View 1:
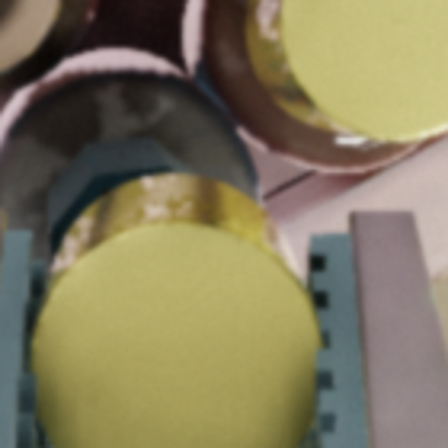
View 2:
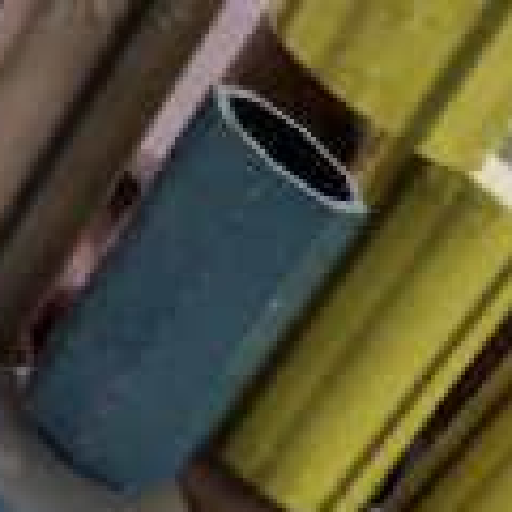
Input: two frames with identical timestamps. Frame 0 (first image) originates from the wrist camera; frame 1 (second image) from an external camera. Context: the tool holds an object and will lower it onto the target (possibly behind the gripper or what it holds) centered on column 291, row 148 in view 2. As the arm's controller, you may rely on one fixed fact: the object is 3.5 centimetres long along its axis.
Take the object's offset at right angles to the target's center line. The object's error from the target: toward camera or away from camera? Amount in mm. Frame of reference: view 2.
Toward camera, 1.6 mm.
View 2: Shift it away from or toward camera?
Away
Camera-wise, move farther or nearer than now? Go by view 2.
Farther
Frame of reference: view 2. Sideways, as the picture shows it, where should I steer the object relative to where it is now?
Further left
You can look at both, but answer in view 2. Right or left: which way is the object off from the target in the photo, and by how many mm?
Right, 2.9 mm
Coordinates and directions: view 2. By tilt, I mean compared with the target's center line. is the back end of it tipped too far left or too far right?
left
